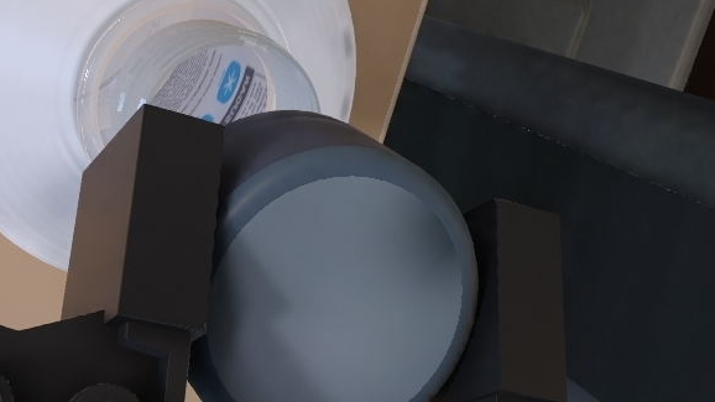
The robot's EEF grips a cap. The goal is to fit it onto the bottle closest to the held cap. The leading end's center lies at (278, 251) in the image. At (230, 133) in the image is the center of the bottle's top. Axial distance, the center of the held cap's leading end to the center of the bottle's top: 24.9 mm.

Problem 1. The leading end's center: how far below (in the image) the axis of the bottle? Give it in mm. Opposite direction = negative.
7.0
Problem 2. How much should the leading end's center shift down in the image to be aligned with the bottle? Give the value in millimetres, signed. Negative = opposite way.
-7.0
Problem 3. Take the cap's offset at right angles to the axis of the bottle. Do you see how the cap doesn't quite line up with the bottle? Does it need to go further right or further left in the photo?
It needs to go further right.
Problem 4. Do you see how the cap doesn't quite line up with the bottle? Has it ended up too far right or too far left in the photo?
It's ended up too far left.
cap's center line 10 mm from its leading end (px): (310, 281)
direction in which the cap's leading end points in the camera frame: [-0.30, -0.21, 0.93]
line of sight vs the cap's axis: 26°
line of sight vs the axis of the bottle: 21°
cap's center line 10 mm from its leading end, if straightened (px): (311, 283)
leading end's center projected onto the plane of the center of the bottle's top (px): (213, 188)
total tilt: 1°
